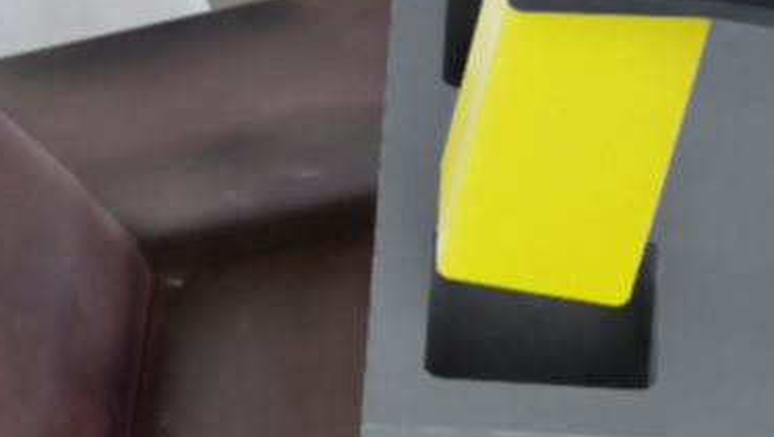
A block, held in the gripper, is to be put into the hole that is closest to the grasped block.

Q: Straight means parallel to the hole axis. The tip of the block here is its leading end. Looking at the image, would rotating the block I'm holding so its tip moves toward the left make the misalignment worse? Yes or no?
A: Yes

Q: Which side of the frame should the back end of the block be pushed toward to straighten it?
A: Left

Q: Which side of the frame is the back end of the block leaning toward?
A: Right

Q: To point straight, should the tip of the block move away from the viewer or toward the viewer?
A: away

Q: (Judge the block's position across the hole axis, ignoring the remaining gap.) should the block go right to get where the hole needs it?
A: yes

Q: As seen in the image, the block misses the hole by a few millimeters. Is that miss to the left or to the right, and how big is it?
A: To the left, 2.1 mm
